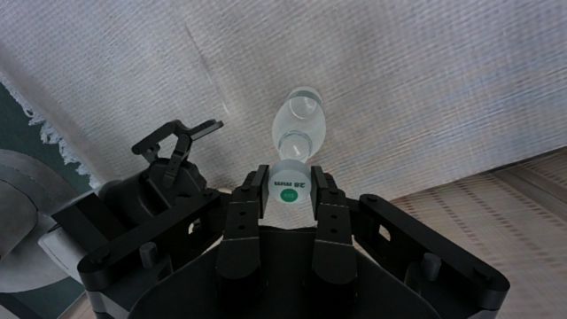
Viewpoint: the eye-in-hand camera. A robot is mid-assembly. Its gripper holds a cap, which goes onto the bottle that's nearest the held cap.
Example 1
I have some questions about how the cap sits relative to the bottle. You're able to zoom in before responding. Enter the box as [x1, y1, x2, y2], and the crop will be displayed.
[240, 120, 340, 220]
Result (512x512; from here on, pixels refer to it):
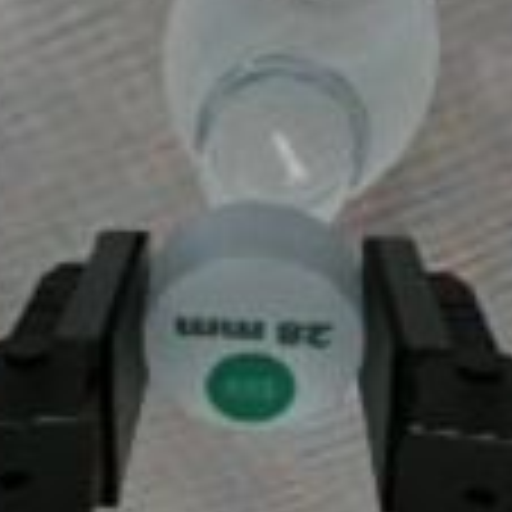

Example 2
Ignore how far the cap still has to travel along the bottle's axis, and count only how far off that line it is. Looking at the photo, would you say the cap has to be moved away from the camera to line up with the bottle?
No

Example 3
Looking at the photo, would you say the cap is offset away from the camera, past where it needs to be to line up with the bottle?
Yes

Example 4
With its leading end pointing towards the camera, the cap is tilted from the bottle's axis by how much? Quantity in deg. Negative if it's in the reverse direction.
6

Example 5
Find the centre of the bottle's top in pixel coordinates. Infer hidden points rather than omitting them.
(274, 173)

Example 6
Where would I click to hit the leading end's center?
(254, 291)

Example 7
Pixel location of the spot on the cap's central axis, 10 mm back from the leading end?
(253, 333)

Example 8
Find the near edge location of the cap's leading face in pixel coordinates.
(275, 200)

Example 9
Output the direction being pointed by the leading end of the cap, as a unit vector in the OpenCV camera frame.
[0.04, -0.51, 0.86]

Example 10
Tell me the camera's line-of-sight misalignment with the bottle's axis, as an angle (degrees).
22

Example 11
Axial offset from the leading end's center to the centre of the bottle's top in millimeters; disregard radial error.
34 mm

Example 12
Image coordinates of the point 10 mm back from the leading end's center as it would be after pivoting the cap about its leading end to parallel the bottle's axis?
(247, 325)

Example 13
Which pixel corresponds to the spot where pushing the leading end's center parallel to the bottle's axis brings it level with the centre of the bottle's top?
(273, 199)
